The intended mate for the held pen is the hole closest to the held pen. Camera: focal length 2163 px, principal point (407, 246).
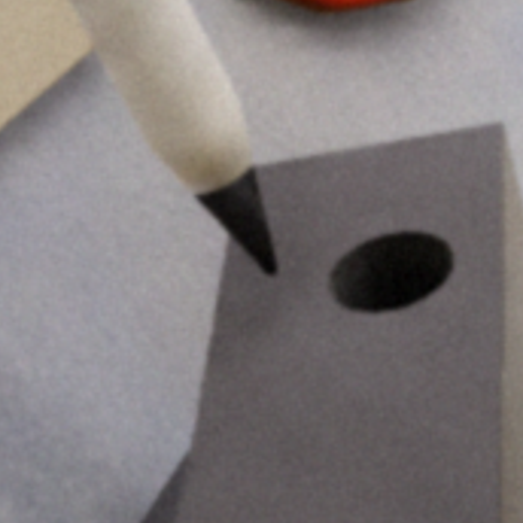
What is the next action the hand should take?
Swing the held pen's back end 9° right and 10° closer to the camera, pivoting on its leading end. Move the held pen 10.9 mm right. Then slide it straight in.
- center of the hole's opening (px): (390, 271)
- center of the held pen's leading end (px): (275, 277)
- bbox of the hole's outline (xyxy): [328, 231, 453, 313]
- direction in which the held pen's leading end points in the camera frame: [0.40, 0.81, 0.41]
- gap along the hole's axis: 3.9 mm
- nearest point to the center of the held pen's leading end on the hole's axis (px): (381, 240)
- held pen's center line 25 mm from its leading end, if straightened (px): (200, 60)
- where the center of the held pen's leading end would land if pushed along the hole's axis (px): (285, 308)
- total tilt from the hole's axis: 14°
